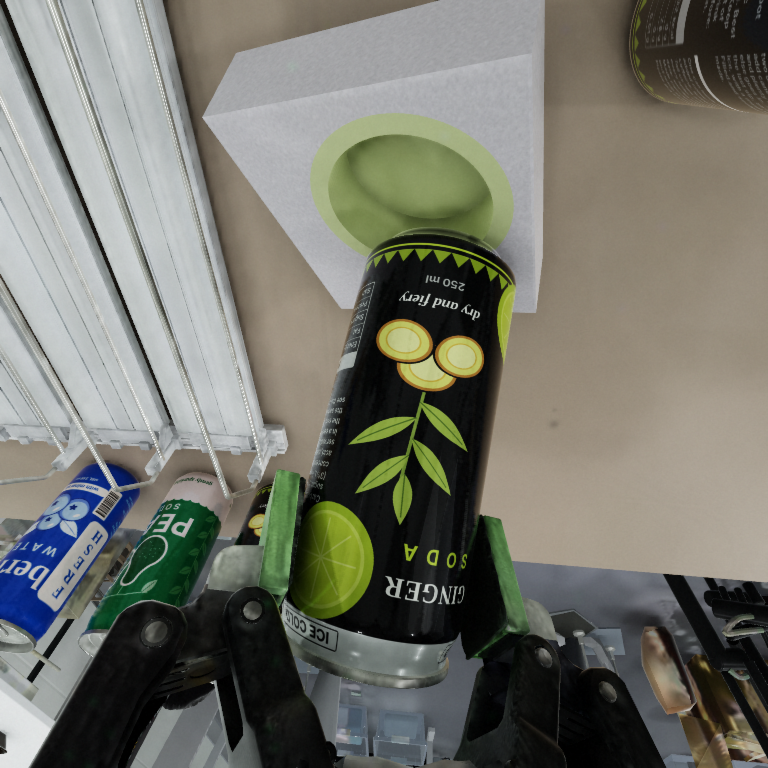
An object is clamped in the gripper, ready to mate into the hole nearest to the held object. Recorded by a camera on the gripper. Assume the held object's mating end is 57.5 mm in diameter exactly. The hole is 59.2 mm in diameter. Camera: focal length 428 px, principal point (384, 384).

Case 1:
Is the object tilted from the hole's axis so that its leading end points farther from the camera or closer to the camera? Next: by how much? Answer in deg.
closer, 6°

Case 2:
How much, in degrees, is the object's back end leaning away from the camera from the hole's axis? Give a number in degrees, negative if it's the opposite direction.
6

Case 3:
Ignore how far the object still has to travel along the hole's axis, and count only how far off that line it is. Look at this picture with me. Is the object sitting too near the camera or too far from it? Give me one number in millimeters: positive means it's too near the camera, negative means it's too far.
-16.6 mm

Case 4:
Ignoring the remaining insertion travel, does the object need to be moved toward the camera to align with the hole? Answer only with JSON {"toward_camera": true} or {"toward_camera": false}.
{"toward_camera": true}

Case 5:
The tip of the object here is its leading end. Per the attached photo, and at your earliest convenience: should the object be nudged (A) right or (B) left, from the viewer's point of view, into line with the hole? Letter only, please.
B
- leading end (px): (442, 263)
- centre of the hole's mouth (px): (408, 209)
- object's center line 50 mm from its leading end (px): (416, 385)
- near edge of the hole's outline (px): (420, 137)
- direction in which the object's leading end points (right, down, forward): [0.22, -0.94, 0.25]
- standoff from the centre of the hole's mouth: 6.6 mm
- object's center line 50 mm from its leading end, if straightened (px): (416, 381)
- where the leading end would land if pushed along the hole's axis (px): (445, 249)
